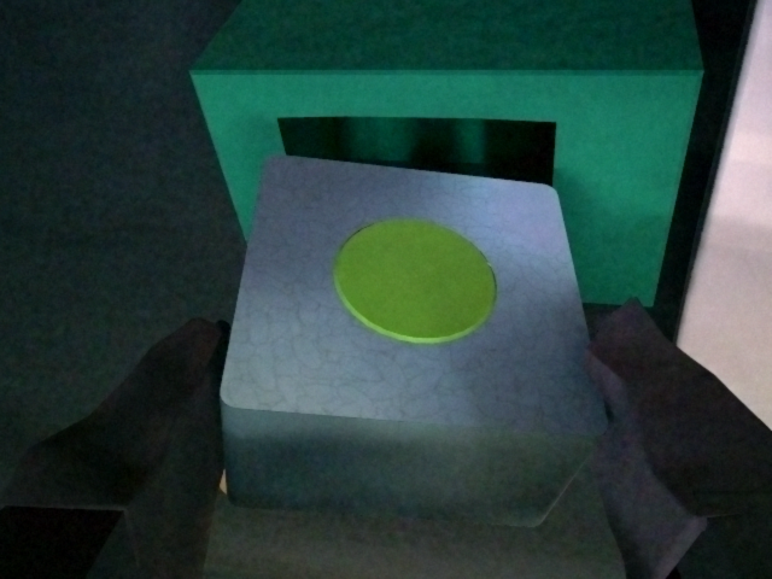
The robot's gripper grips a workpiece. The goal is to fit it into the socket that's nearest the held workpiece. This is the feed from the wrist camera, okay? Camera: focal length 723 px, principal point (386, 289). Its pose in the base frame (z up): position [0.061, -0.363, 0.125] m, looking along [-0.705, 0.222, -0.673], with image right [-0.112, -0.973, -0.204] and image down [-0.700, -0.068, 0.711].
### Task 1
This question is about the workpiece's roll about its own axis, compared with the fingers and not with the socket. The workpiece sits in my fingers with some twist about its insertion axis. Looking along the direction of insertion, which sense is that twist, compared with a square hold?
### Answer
Clockwise
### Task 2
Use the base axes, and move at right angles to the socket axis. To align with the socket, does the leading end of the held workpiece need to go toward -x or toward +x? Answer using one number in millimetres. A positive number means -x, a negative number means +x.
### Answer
0.0
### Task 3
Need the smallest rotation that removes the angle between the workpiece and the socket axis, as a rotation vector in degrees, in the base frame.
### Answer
[-11, 3, 0]
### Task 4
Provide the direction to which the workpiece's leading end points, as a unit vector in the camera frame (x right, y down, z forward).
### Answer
[0.01, -0.75, 0.66]
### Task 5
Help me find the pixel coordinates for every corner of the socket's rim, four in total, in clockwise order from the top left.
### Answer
(276, 115), (556, 119), (548, 252), (307, 238)
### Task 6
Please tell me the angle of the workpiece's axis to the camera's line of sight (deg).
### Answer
44 degrees
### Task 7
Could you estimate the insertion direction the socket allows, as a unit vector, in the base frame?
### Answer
[0.00, 0.00, -1.00]
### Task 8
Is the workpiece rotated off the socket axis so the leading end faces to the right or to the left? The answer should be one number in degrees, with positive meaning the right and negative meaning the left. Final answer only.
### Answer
-11
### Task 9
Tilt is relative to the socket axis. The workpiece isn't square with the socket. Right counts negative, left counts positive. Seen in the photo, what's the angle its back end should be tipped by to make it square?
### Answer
11°
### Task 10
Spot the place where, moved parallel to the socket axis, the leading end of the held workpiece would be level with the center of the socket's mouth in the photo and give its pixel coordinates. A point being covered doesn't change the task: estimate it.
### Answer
(413, 185)
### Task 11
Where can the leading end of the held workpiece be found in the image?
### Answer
(400, 228)
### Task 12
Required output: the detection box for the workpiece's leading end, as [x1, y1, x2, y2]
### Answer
[264, 152, 555, 291]
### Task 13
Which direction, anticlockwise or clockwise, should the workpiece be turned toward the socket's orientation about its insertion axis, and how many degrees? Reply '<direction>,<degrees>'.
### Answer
anticlockwise,14
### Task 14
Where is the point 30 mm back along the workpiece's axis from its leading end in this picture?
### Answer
(401, 415)
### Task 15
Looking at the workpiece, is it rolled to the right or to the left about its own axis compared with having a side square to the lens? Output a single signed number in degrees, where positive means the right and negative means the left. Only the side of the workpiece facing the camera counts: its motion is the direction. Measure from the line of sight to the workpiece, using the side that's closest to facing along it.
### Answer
9
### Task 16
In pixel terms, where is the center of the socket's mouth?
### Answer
(417, 186)
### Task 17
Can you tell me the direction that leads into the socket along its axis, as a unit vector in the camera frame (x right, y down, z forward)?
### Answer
[0.20, -0.71, 0.67]
